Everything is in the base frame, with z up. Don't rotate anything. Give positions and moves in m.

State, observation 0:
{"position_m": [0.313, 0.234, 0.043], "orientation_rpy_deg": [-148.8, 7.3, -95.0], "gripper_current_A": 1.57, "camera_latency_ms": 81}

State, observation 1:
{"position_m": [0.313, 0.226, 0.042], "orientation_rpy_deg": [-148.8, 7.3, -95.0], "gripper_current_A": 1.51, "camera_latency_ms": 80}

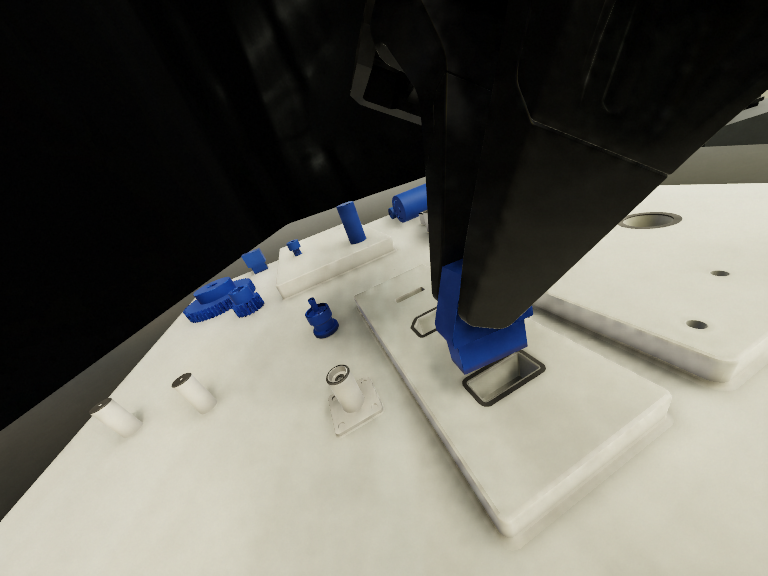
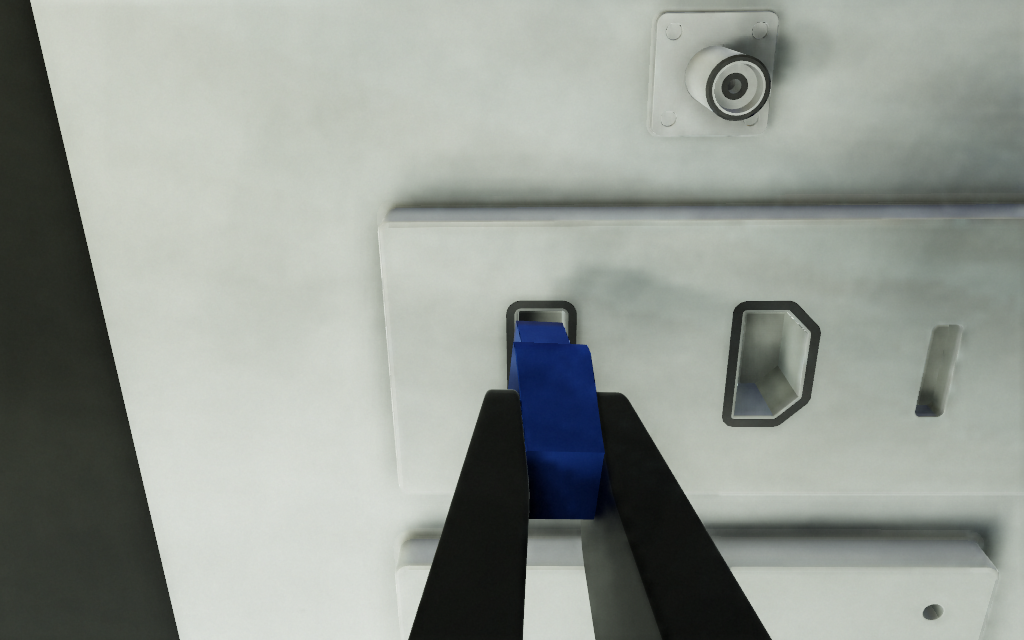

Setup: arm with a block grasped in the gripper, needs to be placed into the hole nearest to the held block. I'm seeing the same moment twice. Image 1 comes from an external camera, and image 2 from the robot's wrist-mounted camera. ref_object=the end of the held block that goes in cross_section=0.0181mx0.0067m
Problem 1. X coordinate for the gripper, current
0.313
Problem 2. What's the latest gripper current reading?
1.51 A
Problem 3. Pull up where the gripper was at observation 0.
[0.313, 0.234, 0.043]
